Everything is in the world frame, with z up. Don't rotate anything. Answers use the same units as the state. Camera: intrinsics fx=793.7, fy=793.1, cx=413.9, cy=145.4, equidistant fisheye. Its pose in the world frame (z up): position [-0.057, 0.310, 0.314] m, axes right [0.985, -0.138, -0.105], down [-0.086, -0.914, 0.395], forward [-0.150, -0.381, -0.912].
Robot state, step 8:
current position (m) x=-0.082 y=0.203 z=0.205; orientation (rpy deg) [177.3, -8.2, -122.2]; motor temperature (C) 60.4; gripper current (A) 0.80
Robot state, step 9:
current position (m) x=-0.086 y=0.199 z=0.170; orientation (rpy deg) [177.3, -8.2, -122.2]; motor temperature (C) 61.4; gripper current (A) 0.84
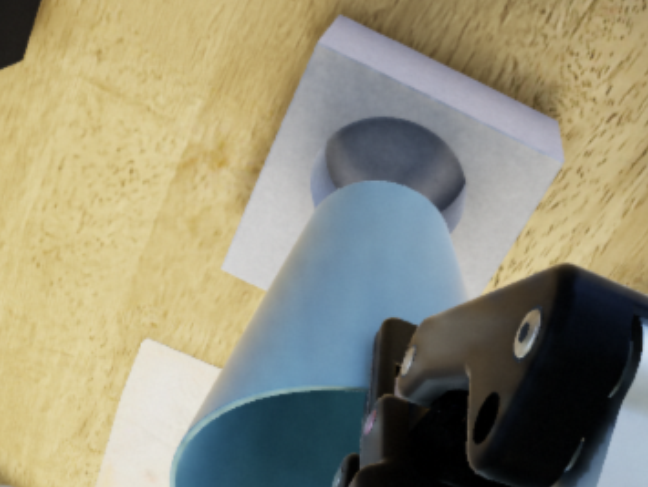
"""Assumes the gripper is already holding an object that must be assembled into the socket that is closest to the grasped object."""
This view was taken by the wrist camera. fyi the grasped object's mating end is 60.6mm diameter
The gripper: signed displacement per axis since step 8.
x=-0.004 y=-0.004 z=-0.035
